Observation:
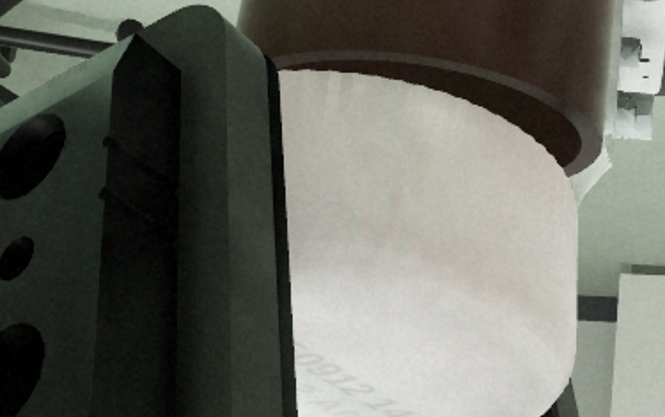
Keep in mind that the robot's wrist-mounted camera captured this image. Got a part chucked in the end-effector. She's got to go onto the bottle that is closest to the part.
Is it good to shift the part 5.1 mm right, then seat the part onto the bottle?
No. Tilt the part's tail end 3° left and 13° away from the camera, pivoting on its leading end. Then make that move, and slide it straight on.

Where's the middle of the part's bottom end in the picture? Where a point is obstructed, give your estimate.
(339, 202)

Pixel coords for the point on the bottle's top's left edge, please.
(219, 100)

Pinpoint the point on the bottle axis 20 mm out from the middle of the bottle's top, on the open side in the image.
(377, 352)

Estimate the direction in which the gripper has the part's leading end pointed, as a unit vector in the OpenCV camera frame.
[0.09, -0.79, 0.60]

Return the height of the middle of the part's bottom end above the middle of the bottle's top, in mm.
7.5 mm

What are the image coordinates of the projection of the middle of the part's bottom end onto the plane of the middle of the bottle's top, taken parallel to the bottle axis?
(352, 123)

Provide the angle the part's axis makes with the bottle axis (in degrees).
13°
